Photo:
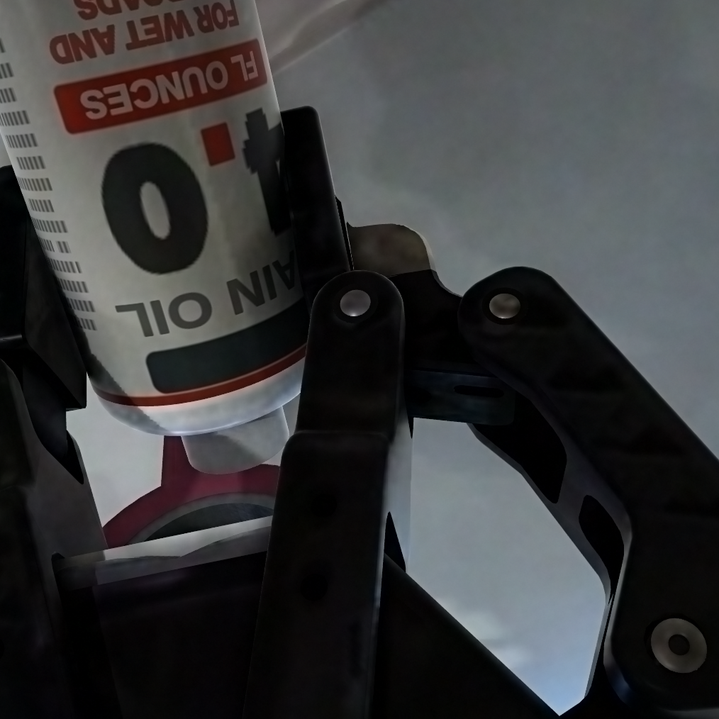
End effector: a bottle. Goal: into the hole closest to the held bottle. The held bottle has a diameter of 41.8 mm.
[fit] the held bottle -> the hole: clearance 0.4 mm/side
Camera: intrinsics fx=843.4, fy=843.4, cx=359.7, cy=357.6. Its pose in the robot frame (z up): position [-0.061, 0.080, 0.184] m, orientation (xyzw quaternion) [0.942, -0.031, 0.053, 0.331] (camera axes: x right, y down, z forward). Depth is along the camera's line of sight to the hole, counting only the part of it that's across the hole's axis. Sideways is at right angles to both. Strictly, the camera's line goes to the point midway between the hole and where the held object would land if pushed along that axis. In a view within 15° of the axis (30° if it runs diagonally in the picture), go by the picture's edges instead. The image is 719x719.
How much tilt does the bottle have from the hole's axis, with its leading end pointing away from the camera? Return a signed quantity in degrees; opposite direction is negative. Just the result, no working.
-14.8

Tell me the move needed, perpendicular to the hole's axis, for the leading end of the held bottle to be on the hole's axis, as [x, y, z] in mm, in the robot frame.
[-12.8, -1.8, 8.3]

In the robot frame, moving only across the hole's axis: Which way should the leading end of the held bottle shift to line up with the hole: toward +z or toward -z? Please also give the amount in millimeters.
8.3 mm +z

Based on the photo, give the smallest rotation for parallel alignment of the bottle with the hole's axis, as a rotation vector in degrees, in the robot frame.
[15, 2, 0]

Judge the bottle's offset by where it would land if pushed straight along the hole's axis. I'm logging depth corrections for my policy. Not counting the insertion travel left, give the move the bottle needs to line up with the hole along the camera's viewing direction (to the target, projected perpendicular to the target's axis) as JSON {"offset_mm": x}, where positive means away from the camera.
{"offset_mm": -4.3}

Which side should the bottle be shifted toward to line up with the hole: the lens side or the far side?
the lens side

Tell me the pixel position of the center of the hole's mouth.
[211, 586]

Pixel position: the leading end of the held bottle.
[239, 446]

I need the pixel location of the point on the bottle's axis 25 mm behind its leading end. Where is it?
[203, 323]

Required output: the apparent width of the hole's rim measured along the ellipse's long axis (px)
224

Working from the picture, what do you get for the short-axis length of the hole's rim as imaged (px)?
168

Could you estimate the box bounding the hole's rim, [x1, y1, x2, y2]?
[105, 503, 316, 687]

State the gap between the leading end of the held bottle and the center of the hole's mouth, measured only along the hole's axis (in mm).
28.1

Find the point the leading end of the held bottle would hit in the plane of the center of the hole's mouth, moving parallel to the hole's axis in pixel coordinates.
[273, 540]
